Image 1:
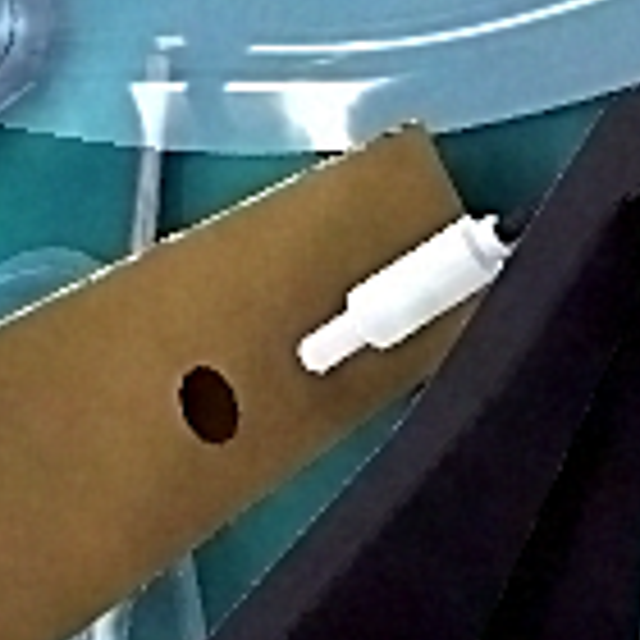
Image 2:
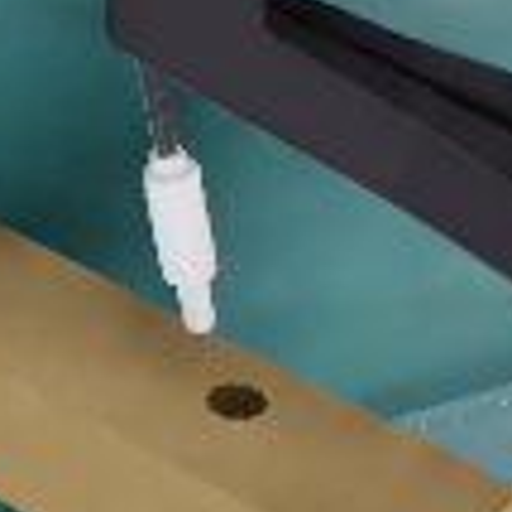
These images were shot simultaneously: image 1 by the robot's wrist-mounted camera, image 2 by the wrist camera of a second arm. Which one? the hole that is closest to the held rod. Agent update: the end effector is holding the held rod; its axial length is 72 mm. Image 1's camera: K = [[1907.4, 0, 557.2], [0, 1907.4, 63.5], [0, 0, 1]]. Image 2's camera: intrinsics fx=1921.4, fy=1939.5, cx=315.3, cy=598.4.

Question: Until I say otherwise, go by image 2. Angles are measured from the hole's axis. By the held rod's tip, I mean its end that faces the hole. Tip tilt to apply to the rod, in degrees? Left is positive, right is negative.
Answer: +14°

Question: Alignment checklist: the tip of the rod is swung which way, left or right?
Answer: right

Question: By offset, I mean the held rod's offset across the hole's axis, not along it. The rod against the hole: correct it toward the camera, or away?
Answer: toward the camera

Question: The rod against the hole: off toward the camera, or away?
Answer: away
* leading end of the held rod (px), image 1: (308, 358)
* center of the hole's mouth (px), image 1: (209, 405)
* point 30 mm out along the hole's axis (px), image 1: (487, 291)
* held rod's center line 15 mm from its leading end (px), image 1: (445, 269)
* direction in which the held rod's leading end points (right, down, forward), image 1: [-0.79, 0.53, 0.30]
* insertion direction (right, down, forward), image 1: [-0.79, 0.38, 0.48]
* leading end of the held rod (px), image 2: (200, 326)
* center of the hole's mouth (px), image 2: (236, 401)
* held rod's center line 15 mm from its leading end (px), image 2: (176, 203)
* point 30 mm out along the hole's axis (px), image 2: (260, 152)
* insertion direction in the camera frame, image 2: [-0.11, 0.76, 0.64]
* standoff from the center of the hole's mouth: 7 mm
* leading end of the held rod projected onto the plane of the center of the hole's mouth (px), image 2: (196, 379)
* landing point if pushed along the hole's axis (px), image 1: (250, 382)
